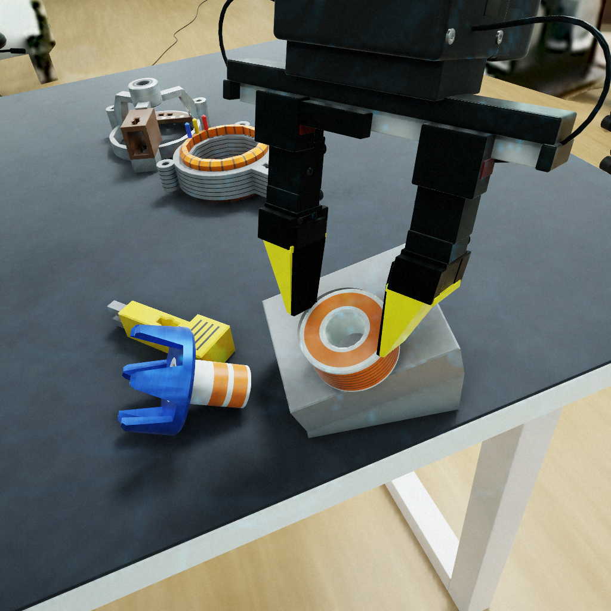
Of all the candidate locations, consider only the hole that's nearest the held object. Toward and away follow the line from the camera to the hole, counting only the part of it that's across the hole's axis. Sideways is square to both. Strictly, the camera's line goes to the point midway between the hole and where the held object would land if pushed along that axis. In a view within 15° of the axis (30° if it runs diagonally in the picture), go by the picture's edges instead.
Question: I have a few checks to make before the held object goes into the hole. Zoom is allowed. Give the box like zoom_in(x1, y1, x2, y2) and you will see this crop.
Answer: zoom_in(250, 180, 530, 460)
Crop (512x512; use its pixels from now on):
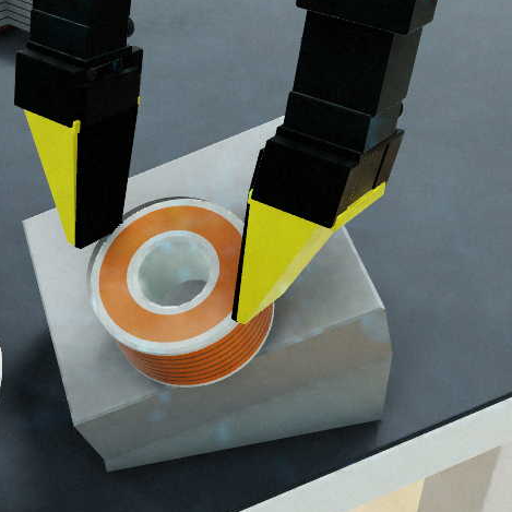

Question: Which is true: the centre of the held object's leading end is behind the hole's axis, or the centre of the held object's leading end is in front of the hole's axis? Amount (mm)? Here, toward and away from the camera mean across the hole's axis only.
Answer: 17.5 mm in front

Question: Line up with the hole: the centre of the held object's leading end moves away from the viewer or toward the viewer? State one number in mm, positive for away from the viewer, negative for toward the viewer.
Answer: +17.5

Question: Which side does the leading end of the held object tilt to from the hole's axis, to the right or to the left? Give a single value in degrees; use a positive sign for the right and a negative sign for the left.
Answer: 0
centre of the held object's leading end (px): [193, 311]
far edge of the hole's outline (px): [136, 207]
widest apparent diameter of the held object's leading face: 163 px
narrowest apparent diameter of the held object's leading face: 142 px
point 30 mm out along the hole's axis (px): [138, 212]
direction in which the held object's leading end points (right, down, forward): [0.30, 0.50, 0.81]
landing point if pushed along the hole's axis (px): [194, 314]
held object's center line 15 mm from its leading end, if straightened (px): [180, 286]
